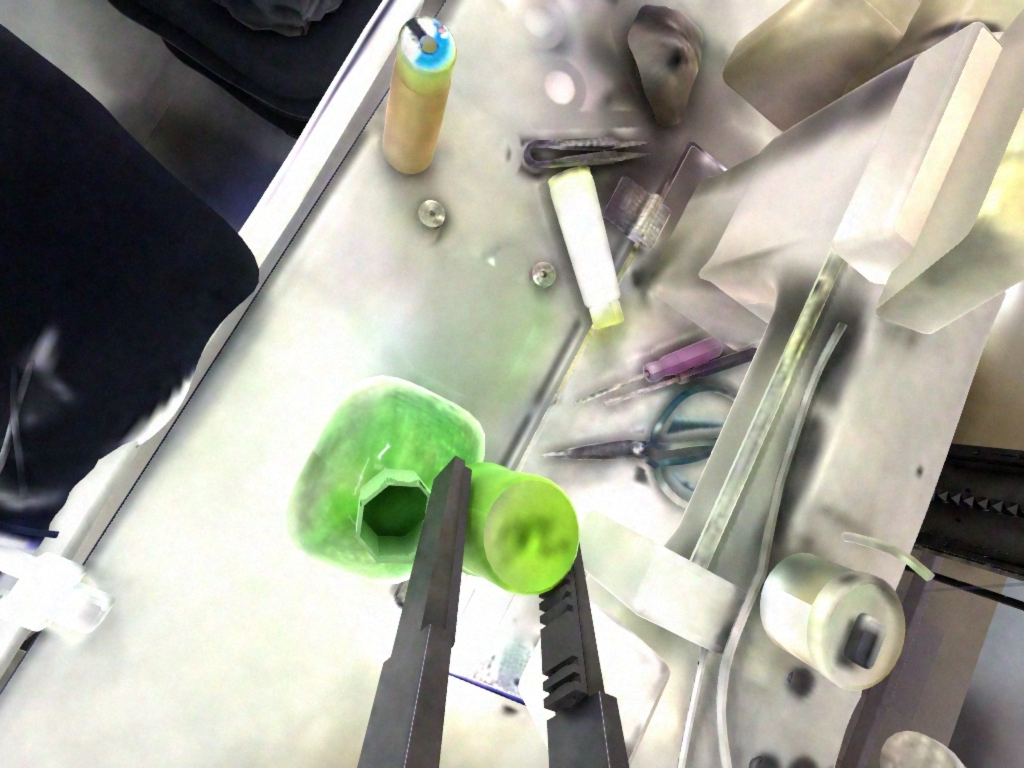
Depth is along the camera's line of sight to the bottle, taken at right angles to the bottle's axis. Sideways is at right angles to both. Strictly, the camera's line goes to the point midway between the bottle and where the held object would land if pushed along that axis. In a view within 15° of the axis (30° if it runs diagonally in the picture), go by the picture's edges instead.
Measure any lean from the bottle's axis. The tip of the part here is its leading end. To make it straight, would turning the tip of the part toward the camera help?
Yes
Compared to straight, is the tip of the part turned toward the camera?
No
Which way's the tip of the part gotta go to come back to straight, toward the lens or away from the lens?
Toward
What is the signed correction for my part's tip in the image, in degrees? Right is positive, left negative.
14°
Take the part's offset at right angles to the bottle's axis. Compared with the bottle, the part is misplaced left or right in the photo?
Right
